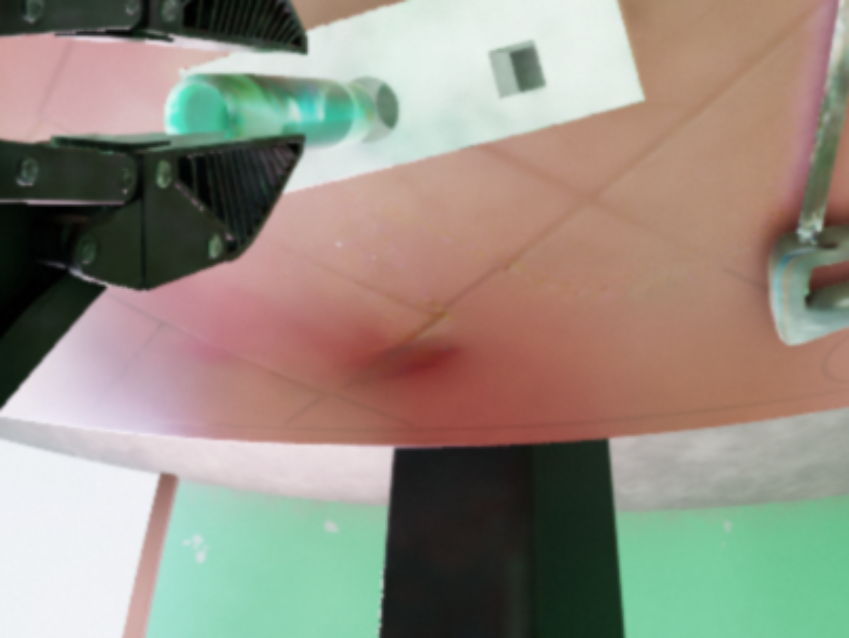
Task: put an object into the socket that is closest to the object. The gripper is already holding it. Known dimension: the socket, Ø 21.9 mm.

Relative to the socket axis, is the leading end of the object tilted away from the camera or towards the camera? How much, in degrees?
1° away
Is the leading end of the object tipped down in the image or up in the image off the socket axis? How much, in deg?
3° down
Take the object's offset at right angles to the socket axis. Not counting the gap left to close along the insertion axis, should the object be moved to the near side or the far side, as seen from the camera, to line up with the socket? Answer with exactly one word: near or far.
near
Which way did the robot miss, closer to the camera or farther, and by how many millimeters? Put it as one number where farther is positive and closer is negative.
+3.8 mm
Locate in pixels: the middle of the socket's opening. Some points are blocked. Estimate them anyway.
(367, 109)
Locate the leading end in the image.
(348, 112)
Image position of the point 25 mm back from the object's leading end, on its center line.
(318, 114)
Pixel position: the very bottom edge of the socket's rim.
(373, 142)
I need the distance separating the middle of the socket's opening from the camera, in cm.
27.1 cm
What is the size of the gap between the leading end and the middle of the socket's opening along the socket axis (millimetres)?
7.8
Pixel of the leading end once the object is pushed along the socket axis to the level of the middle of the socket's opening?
(356, 111)
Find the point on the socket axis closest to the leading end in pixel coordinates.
(359, 111)
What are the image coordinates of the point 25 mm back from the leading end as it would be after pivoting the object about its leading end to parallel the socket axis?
(317, 118)
